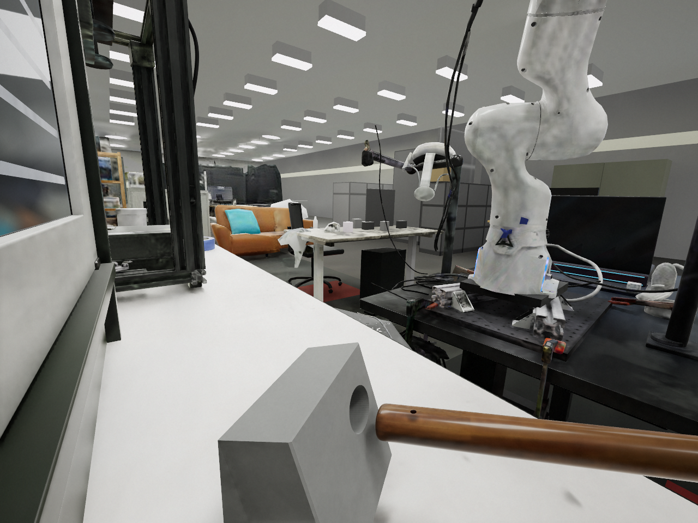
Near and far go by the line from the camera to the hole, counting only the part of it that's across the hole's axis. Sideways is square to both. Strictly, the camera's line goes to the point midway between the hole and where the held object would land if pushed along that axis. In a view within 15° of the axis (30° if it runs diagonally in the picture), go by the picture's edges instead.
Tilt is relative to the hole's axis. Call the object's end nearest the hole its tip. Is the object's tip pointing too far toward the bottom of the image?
No
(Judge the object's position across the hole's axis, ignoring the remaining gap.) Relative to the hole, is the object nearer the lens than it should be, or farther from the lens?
Farther
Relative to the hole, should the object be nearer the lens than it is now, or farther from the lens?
Nearer
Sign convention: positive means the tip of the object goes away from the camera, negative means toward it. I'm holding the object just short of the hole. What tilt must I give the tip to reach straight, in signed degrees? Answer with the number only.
4
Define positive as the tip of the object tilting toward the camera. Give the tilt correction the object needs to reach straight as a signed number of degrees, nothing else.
-4
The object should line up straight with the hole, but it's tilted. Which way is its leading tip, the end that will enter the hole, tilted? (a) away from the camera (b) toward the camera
b
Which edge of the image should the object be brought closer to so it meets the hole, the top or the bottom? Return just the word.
top
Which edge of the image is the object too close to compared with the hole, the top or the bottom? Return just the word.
bottom
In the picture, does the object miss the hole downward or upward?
It misses downward in the picture.
